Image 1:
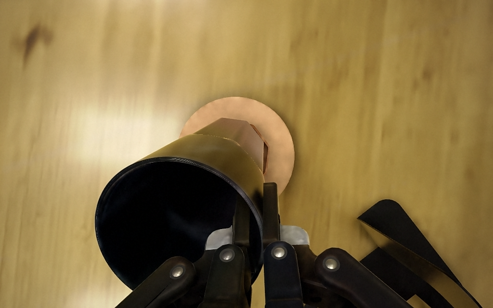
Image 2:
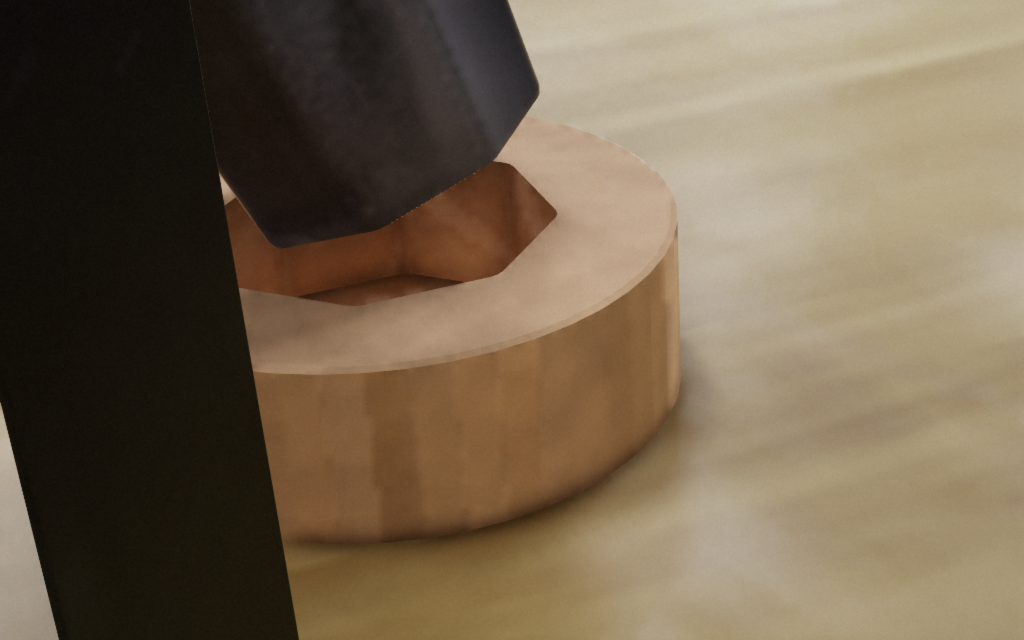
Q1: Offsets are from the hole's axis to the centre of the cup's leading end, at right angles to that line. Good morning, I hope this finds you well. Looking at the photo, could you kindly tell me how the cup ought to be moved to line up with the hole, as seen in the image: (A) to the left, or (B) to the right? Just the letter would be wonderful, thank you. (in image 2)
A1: A

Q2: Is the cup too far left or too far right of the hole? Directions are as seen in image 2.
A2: right

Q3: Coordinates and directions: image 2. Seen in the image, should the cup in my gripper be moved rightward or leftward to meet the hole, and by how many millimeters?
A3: Leftward, 4.1 mm

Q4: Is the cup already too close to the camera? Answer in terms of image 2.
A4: No

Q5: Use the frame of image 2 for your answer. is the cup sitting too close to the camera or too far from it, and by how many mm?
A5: too far from the camera, 4.4 mm

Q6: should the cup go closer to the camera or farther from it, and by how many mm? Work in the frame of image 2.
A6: closer to the camera, 4.4 mm

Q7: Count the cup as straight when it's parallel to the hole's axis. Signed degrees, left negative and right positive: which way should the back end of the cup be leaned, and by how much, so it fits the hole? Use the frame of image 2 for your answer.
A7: +21°
